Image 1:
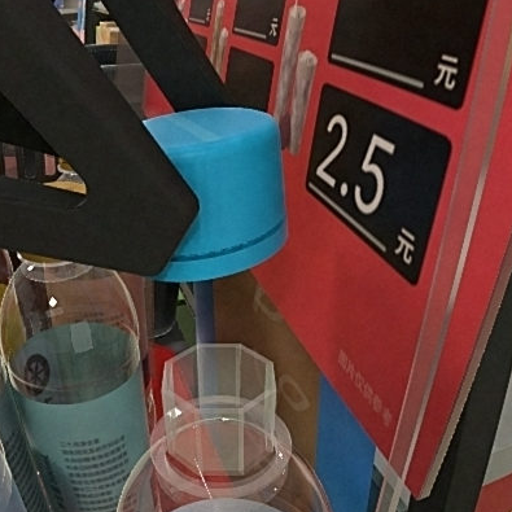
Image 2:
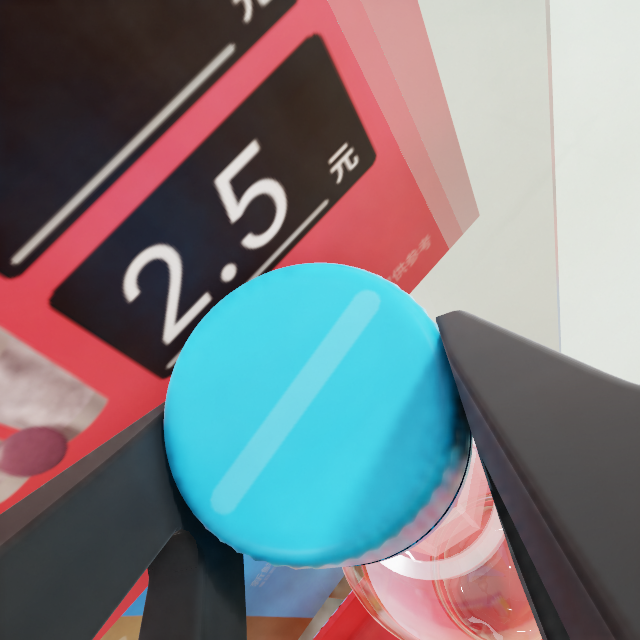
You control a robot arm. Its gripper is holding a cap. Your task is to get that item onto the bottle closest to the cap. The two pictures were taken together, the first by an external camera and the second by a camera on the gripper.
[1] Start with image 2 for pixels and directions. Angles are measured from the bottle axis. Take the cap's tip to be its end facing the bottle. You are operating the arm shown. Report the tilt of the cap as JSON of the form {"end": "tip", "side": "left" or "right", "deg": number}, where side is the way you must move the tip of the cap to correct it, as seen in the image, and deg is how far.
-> {"end": "tip", "side": "right", "deg": 5}
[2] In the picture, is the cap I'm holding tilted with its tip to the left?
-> Yes
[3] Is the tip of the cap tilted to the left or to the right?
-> The tip is tilted to the left.
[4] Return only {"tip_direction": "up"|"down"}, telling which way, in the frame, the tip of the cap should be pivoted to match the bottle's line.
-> {"tip_direction": "down"}
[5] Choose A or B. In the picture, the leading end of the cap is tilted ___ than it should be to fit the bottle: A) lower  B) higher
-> B
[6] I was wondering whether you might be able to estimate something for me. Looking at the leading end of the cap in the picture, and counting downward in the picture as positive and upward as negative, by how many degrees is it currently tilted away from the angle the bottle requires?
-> -7°
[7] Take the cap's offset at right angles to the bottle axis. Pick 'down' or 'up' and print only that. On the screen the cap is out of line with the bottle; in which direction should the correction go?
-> up
